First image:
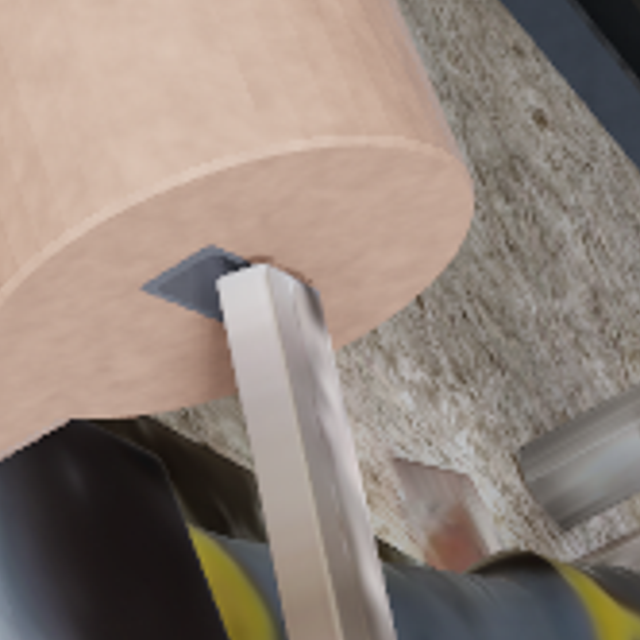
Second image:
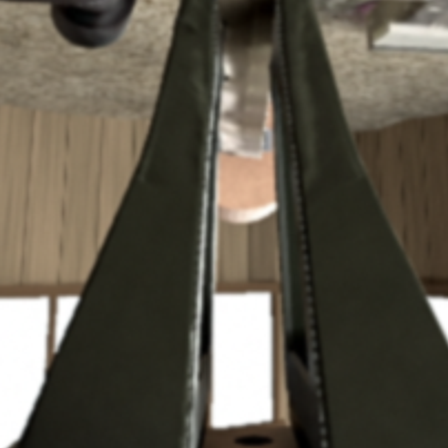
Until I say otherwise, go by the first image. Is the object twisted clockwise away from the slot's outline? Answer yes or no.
Yes
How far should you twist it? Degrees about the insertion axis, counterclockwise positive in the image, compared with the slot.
+7
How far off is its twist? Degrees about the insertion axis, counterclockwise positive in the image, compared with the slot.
-7
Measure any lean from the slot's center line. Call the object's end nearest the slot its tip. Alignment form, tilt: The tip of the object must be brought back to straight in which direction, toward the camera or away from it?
The tip must be brought back 5° away from the camera.
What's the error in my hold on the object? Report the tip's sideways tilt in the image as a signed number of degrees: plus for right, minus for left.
8°
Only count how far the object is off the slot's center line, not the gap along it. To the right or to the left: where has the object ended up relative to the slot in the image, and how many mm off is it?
To the right, 3 mm
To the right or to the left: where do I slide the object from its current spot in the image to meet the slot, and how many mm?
To the left, 3 mm
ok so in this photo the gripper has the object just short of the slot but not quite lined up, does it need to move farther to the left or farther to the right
farther to the left
